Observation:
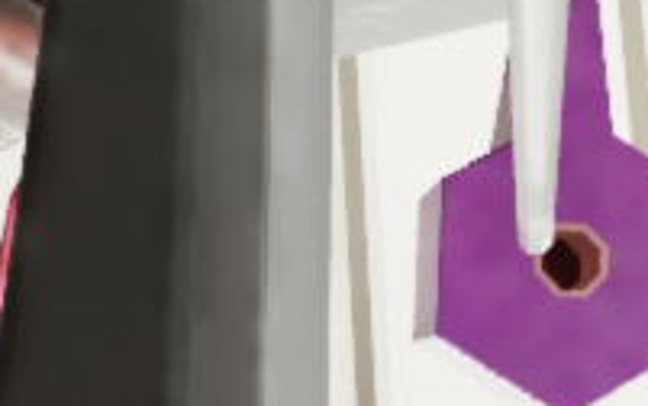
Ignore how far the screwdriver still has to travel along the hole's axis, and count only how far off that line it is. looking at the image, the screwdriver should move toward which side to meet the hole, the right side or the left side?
the right side
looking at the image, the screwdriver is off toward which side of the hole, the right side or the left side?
the left side
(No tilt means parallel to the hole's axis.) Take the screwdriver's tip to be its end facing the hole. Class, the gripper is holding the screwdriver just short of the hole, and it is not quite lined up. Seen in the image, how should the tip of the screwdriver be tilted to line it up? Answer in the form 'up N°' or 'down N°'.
up 9°
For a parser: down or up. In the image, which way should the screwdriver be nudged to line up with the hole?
down
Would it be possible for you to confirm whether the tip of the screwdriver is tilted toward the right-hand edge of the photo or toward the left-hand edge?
It is tilted toward the right-hand edge.
